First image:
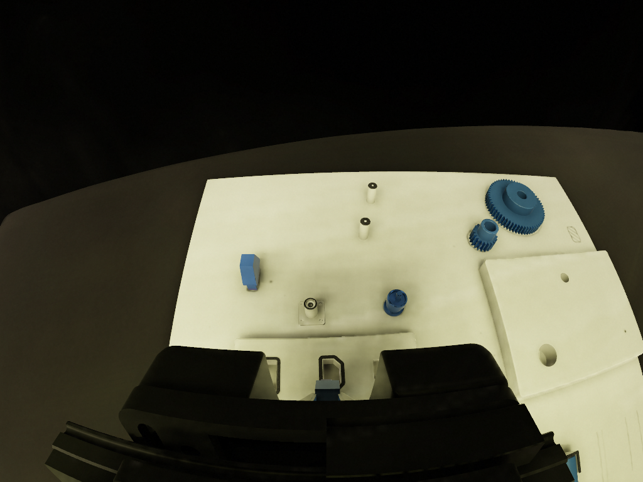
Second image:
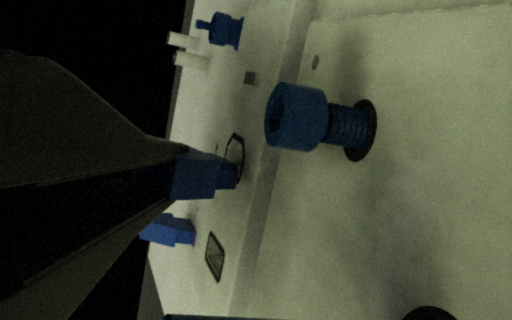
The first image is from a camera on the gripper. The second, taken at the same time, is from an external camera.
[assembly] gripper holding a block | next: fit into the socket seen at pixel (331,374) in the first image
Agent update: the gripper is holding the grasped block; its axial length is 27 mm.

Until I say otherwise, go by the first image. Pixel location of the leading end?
(327,392)

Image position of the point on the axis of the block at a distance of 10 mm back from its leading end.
(327,398)

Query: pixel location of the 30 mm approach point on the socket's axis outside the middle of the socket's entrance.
(332,361)

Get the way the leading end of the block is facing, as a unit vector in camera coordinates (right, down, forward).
[0.02, 0.17, 0.99]

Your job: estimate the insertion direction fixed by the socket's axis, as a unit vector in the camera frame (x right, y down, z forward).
[0.02, 0.59, 0.81]

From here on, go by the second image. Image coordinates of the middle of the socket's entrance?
(234,156)

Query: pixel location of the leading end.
(221,169)

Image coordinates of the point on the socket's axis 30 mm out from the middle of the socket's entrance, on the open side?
(149,143)

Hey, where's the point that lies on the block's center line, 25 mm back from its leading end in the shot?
(157,169)

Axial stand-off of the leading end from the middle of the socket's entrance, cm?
0.73 cm

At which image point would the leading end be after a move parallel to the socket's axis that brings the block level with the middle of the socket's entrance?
(242,172)

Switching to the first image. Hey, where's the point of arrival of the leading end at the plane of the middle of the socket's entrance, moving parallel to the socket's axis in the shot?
(327,394)

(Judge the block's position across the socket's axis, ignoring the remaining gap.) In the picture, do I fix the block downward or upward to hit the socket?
Fix it upward in the picture.

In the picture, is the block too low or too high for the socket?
It's too low in the picture.

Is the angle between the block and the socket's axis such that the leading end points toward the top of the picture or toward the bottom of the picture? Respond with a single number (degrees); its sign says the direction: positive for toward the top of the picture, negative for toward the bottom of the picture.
+26

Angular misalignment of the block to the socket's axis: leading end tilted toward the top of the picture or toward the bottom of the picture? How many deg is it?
Up, 26°

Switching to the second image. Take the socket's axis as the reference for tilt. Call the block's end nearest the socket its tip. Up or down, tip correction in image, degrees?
Down 6°

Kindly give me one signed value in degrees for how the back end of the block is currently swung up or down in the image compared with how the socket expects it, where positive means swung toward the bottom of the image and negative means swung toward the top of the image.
+6°

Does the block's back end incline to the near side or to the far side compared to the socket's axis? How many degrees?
Near side, 26°

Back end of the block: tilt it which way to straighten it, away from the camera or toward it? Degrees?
Away from the camera, 26°

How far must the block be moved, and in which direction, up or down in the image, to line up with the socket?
5.1 mm up
